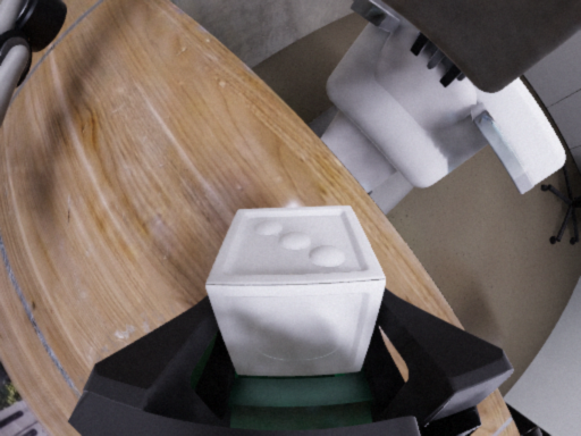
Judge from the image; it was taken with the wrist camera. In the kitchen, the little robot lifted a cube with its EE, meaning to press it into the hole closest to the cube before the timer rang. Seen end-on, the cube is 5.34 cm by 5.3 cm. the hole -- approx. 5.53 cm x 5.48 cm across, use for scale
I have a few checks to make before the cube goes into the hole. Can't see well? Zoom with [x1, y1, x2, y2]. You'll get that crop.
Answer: [120, 126, 430, 436]
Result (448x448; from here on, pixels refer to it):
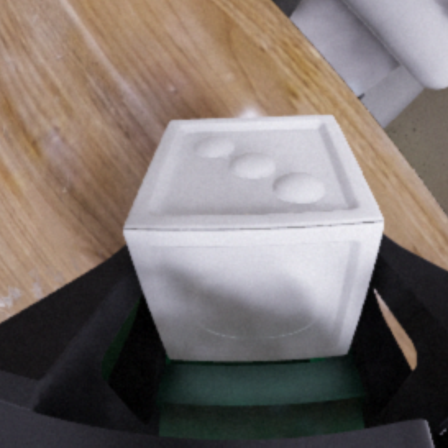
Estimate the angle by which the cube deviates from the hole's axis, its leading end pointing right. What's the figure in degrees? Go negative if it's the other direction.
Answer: 0.2
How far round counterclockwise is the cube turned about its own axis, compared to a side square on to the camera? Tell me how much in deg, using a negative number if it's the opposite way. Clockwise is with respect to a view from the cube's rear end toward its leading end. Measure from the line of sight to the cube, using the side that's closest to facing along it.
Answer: -0.5
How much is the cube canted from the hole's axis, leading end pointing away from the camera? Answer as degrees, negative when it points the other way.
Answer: 7.9
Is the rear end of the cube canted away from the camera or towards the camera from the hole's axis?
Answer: towards
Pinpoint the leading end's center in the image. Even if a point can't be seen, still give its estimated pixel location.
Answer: (256, 294)
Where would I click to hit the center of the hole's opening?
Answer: (234, 302)
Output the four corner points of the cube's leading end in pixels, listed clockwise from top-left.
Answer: (188, 242), (322, 238), (348, 355), (168, 360)
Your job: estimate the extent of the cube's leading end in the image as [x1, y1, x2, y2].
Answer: [168, 238, 348, 360]
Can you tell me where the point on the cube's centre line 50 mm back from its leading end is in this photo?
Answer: (252, 170)
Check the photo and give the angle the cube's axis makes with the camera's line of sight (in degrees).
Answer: 38.4°
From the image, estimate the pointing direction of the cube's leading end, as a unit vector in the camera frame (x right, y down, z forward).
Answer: [0.04, 0.90, 0.44]
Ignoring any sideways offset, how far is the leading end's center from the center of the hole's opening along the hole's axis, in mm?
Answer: 4 mm
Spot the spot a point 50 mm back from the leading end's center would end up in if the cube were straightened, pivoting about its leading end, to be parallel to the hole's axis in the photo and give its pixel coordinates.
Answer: (251, 158)
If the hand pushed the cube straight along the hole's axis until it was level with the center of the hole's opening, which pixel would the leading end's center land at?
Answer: (257, 302)
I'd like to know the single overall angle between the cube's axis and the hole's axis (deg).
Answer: 7.9°
